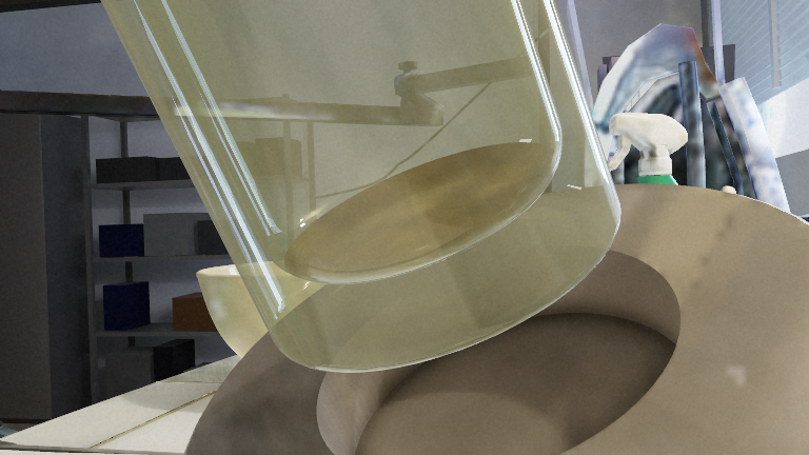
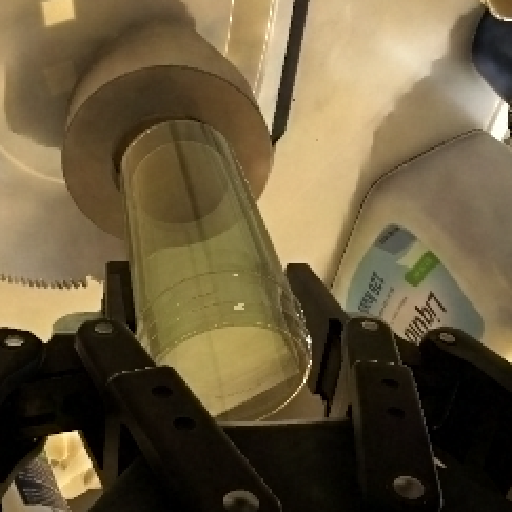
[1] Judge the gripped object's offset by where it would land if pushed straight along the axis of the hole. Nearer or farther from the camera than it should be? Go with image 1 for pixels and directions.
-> farther
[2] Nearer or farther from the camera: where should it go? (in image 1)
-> nearer
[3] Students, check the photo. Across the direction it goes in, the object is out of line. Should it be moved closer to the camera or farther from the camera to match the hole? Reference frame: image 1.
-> Closer
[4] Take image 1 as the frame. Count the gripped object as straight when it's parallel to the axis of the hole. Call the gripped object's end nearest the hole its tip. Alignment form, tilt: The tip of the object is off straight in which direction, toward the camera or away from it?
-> The tip is off straight by 4.0° toward the camera.
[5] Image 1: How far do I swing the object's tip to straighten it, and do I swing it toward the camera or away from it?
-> 4.0°, away from the camera
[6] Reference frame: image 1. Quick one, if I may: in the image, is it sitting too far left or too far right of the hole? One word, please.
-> left
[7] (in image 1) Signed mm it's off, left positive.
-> 1.6 mm
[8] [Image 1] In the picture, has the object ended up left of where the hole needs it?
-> Yes
